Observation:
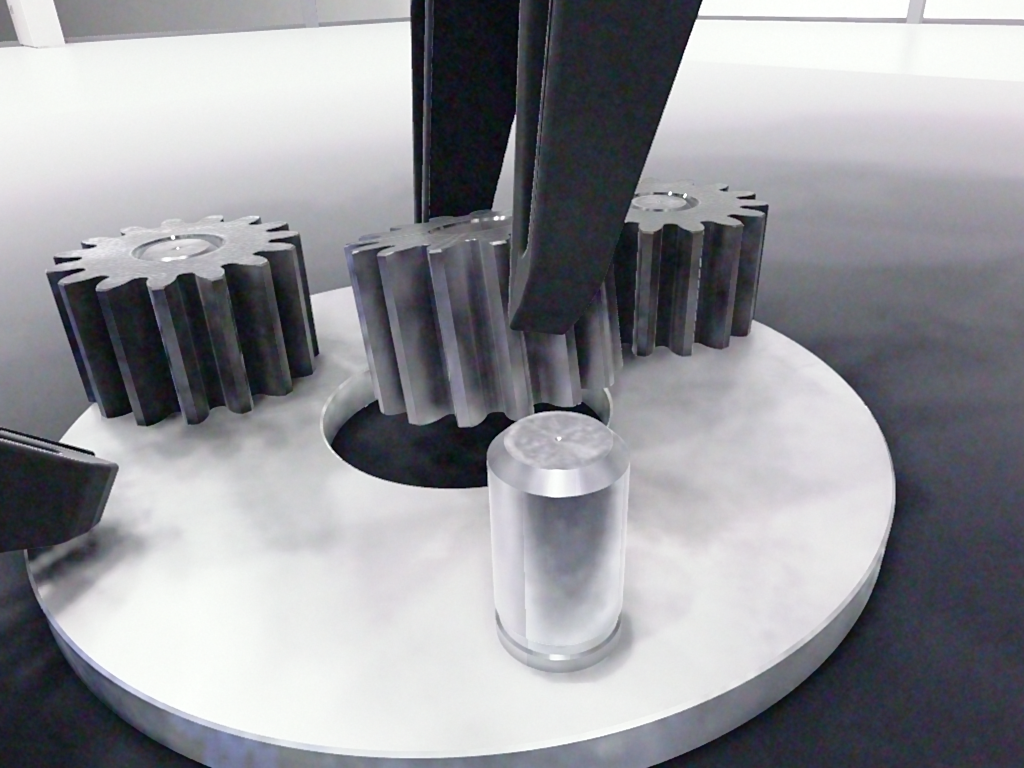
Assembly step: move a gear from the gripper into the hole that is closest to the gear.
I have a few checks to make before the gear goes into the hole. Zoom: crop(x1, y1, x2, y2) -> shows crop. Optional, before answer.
crop(270, 60, 860, 650)
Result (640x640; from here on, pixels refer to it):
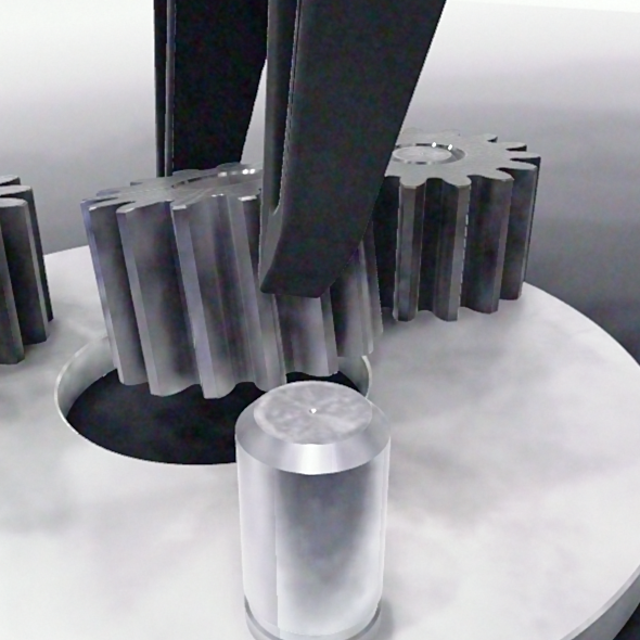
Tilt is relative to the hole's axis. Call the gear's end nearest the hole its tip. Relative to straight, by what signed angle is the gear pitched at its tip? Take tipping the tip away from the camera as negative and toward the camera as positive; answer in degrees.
+9°
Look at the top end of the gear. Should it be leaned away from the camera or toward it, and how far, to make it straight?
Toward the camera, 9 degrees
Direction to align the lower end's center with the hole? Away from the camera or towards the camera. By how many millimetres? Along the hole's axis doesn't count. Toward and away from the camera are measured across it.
Away, 1.3 mm
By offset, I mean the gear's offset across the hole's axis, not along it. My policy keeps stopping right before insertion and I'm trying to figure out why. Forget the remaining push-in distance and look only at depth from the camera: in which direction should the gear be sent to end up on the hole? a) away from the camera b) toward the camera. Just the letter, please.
a
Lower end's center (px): (247, 345)
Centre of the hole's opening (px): (214, 372)
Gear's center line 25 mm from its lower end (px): (224, 187)
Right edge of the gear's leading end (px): (380, 326)
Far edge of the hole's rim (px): (213, 307)
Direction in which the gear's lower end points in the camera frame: [0.13, 0.93, 0.33]
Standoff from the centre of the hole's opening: 5.3 mm
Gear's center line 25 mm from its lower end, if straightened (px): (241, 191)
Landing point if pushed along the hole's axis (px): (249, 374)
